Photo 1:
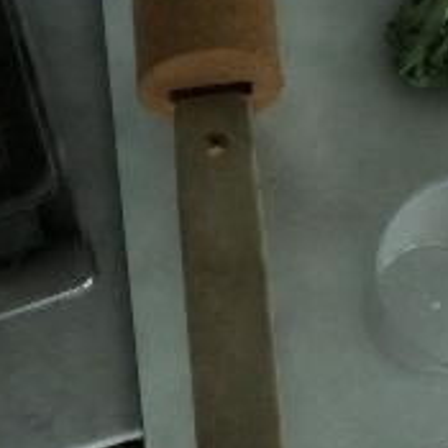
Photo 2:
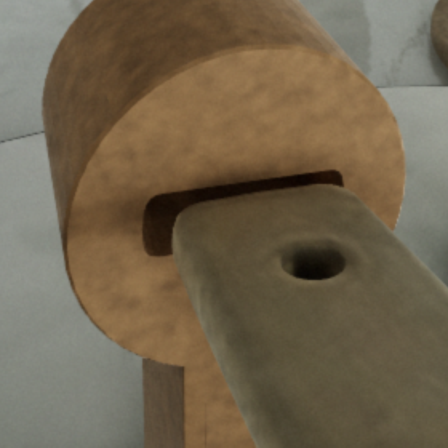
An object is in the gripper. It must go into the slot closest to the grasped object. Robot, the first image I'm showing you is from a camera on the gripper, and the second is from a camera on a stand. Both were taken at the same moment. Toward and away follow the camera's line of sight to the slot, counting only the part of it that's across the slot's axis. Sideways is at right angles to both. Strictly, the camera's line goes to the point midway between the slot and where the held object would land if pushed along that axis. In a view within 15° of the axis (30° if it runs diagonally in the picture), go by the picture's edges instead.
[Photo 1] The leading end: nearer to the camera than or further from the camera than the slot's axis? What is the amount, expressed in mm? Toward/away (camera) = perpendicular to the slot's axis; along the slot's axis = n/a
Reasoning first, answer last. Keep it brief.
Photo 1: leading end at (210, 98), slot at (210, 92)
Photo 2: leading end at (256, 210), slot at (246, 212)
Let g be the gap along the axis, d the offset away from photo 1's camera, and s the offset to the right in photo 1
s ≈ 0.0 mm
In photo 1 it looks 1.9 mm out along the axis: 0.88 g + 0.48 d = 1.9
In photo 2 it looks 1.3 mm across the axis (right is positive): -0.49 d + 0.87 s = 1.3
Solving: g = 3.6 mm, d = -2.7 mm
=> 2.7 mm nearer

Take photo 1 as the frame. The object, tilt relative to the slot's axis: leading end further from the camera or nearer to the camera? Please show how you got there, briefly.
If it were straight, the object would be seen about 62° from end-on
It's seen about 53° from end-on
Its rear end leans 62 - 53 = 9° nearer to the camera, so its leading end points further from the camera
=> further
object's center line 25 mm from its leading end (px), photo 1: (216, 163)
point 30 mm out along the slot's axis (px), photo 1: (216, 176)
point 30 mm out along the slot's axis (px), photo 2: (325, 376)
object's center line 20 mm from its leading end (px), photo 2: (312, 288)
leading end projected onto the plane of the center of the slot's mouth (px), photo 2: (249, 194)
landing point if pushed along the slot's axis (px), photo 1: (209, 88)

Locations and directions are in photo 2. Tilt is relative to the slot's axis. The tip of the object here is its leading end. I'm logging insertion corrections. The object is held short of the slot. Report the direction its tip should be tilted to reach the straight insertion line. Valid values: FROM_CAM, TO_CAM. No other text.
TO_CAM

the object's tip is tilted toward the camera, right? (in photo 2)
no

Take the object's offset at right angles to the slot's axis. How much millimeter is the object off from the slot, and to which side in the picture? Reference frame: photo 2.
1.3 mm to the right

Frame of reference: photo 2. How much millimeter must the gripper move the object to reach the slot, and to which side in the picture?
1.3 mm to the left
